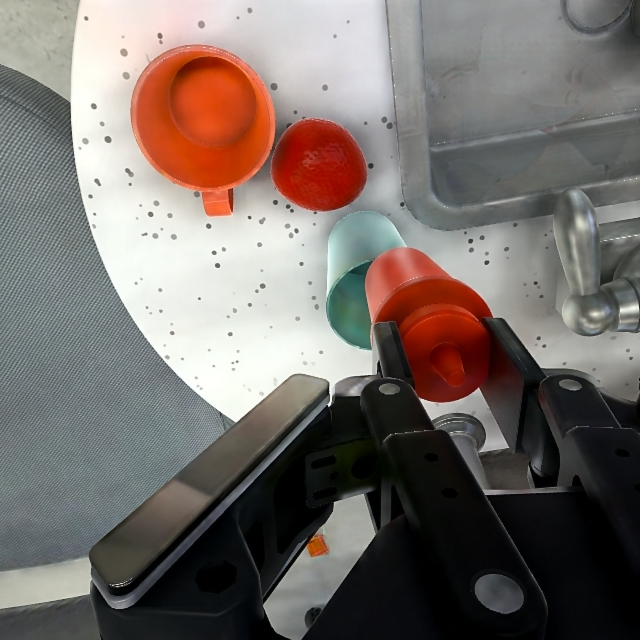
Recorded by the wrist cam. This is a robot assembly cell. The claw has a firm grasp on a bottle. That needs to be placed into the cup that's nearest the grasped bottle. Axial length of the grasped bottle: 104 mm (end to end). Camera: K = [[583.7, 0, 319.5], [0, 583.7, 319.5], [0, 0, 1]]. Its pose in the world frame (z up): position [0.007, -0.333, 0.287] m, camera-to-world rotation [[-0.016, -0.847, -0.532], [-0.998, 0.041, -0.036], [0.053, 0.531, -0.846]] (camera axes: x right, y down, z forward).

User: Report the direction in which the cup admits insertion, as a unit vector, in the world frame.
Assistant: [0.00, 0.00, -1.00]
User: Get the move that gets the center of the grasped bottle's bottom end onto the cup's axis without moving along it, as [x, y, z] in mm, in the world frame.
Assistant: [-14.6, 7.6, 0.0]
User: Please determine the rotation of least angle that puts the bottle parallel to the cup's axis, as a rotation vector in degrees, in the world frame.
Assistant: [3, -15, 0]
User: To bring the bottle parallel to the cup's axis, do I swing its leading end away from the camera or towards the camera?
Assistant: Towards
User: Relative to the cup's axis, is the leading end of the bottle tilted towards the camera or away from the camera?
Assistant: Away
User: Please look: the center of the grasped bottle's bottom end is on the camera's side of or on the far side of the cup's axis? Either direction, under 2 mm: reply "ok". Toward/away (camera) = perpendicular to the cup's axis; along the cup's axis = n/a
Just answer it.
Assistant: Camera's side
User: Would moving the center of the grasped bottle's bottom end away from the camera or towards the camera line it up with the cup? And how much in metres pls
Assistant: 0.0116 m away
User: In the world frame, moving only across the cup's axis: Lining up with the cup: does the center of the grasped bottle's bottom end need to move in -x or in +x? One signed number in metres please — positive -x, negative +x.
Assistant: 0.0146
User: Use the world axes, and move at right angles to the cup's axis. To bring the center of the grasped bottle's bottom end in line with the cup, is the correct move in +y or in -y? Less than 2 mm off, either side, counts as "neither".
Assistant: +y
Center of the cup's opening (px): (380, 306)
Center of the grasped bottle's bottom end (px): (401, 282)
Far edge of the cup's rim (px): (393, 346)
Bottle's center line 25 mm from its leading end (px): (410, 298)
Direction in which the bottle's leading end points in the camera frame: [0.00, -0.29, 0.96]
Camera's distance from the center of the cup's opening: 26.0 cm
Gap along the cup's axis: 0.0055 m
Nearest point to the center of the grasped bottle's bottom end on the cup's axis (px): (382, 313)
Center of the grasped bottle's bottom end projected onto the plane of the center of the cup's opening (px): (399, 276)
